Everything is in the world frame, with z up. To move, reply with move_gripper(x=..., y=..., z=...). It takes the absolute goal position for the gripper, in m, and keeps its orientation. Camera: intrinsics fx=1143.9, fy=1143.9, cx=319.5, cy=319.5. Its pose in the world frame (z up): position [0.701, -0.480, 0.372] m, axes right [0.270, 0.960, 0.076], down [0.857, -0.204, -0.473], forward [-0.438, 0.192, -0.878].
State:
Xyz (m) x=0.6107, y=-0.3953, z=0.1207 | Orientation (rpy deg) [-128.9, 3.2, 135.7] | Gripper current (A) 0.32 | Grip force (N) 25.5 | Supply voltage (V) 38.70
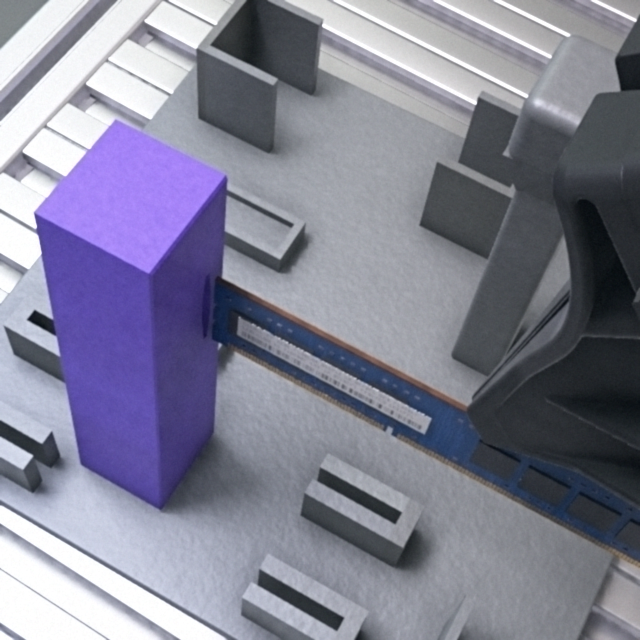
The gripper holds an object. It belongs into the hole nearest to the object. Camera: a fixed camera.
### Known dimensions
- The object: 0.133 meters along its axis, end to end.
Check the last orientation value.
[-128.9, 3.2, 135.7]
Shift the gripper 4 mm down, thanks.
move_gripper(x=0.6107, y=-0.3953, z=0.1167)
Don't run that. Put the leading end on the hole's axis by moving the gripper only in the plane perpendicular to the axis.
move_gripper(x=0.6120, y=-0.3966, z=0.1227)
